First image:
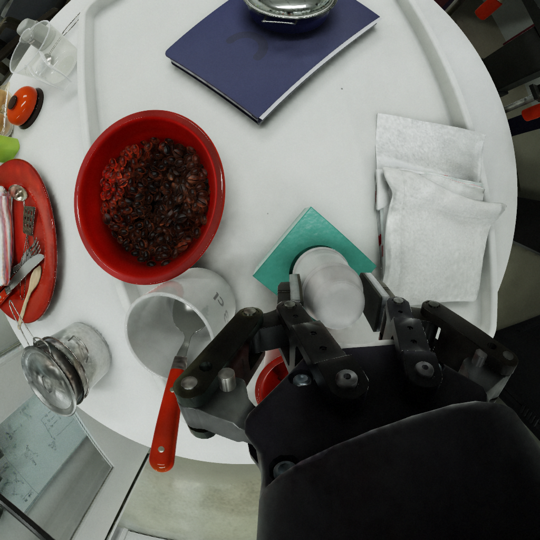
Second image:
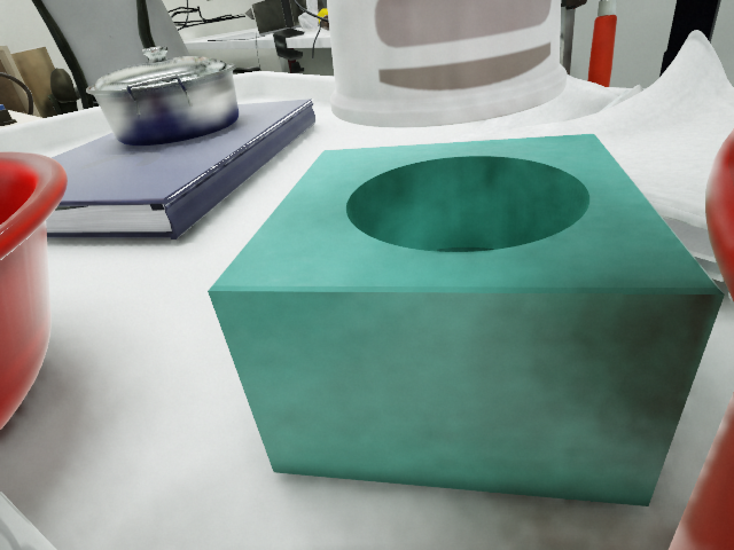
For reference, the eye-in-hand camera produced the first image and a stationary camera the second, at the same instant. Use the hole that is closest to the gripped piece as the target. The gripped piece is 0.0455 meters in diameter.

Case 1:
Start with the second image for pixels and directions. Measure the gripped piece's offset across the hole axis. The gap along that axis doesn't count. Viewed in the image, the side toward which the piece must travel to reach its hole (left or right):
Right

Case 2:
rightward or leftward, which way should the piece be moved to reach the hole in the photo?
rightward

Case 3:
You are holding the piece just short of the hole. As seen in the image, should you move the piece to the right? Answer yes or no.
Yes

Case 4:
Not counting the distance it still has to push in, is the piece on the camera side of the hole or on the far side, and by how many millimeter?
On the far side, 2.4 mm.
